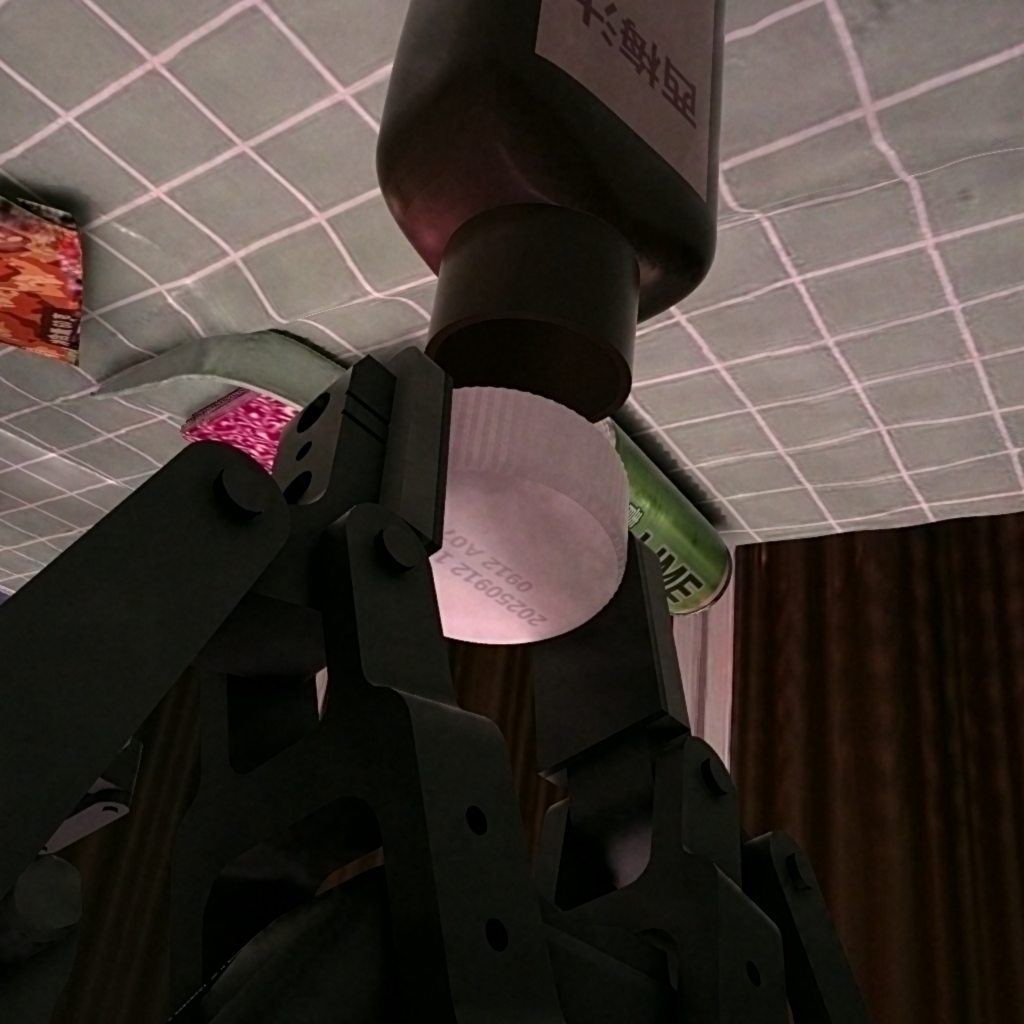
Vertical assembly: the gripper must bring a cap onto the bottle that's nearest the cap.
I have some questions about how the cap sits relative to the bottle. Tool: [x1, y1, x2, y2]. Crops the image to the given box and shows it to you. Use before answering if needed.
[270, 180, 720, 630]
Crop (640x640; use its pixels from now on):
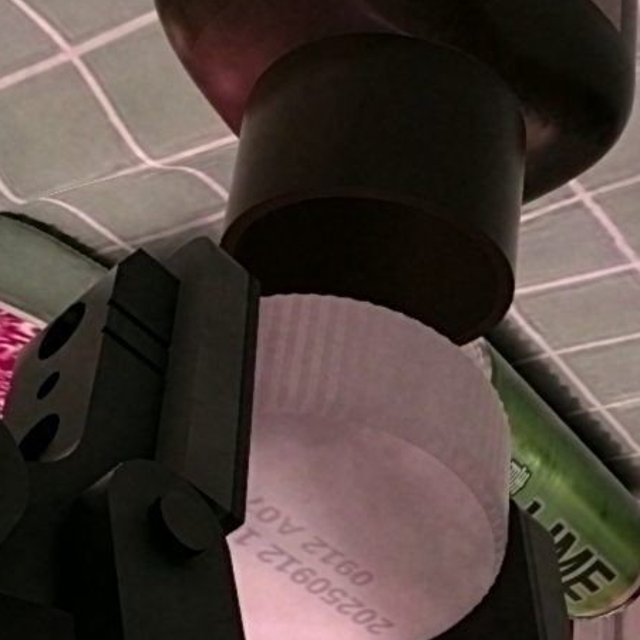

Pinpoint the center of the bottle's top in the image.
x=365, y=280

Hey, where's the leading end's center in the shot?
x=319, y=438

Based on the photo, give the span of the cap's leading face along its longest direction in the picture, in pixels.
382 px

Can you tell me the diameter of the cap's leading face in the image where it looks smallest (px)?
265 px

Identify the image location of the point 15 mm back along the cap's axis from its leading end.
x=304, y=544

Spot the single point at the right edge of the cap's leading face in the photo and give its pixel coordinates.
x=507, y=465

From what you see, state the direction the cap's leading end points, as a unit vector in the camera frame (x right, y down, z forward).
[0.09, -0.73, 0.68]

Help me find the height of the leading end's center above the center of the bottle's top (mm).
21.0 mm

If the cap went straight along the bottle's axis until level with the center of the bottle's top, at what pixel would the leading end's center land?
x=342, y=278

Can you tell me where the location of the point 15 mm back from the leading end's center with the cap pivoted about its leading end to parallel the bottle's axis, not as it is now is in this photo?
x=300, y=565

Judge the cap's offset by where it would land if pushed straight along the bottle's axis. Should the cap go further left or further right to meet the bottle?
right

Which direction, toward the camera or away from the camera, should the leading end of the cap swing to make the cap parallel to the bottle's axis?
Toward

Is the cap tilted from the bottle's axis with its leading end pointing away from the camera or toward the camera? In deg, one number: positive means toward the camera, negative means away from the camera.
-16.8
